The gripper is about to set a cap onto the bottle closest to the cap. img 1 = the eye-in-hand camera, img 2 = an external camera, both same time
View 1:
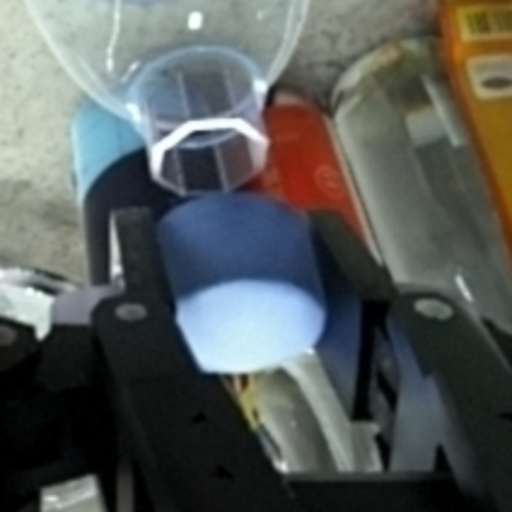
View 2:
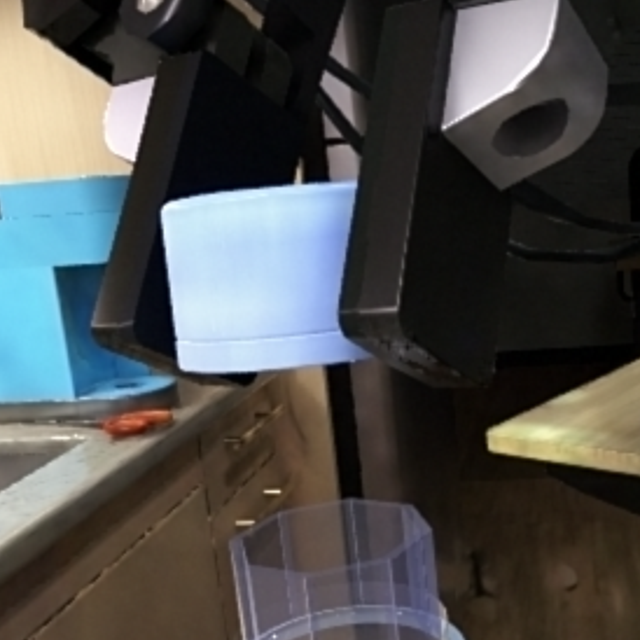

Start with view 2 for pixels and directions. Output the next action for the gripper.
Swing the cap's back end 5 deg nearer to the camera, pivoting on its leading end. Move the cap 1.6 mm nearer to the camera. Then push it straight on.

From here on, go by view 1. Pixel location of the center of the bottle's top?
(209, 160)

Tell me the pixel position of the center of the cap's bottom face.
(227, 245)

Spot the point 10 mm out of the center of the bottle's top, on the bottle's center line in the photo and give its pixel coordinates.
(218, 198)

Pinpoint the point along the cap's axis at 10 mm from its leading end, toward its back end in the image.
(234, 289)

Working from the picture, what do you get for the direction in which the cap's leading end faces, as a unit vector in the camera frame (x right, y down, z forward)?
[0.00, -0.69, 0.72]

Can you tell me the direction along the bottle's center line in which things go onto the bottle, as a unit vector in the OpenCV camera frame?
[-0.05, -0.74, 0.67]

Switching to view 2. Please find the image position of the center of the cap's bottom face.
(312, 352)

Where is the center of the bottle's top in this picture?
(329, 534)

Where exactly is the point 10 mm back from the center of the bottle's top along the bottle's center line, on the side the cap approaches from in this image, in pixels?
(320, 455)

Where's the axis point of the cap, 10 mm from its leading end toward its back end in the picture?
(302, 267)

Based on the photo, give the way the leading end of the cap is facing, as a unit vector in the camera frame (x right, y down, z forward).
[0.10, 0.99, 0.13]

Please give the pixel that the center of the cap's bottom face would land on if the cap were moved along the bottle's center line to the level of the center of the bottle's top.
(333, 529)

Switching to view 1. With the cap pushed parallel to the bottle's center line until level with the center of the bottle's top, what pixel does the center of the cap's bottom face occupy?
(207, 155)
